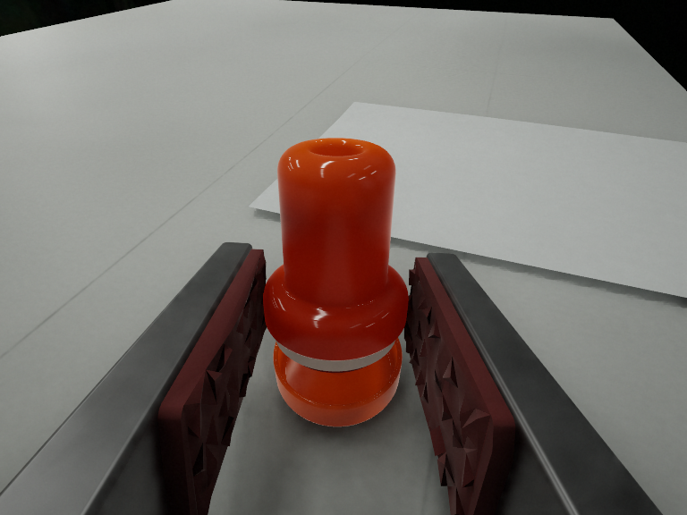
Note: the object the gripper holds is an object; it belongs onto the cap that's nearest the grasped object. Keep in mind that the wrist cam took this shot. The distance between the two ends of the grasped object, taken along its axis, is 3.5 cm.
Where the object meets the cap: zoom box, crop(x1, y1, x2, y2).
crop(130, 30, 550, 450)
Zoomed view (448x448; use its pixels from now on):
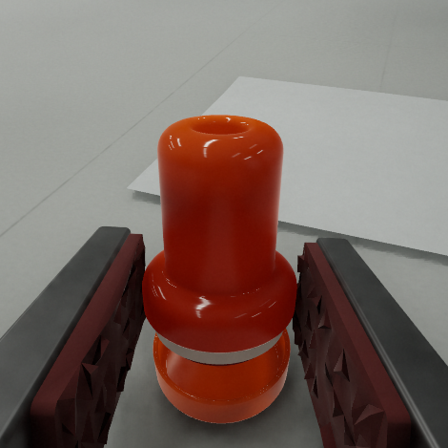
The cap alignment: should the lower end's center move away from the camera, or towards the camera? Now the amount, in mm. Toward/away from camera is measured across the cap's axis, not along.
0.4 mm towards
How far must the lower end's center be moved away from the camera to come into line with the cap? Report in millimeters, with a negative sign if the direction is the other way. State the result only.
-0.4
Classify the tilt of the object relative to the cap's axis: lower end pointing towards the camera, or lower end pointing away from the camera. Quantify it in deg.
10° towards
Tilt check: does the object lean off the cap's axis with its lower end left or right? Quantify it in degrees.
1° left
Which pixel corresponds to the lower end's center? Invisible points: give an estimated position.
(219, 324)
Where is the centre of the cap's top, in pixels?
(221, 340)
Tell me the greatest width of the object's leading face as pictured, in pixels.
123
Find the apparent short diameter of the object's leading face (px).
82
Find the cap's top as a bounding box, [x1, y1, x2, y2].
[152, 290, 290, 403]
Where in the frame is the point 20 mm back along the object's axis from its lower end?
(220, 224)
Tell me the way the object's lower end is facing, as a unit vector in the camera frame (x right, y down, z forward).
[-0.01, 0.87, 0.50]
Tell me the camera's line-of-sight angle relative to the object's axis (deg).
49
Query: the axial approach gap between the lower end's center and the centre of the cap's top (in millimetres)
4.1
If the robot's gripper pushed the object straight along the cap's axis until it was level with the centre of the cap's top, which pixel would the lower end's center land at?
(219, 338)
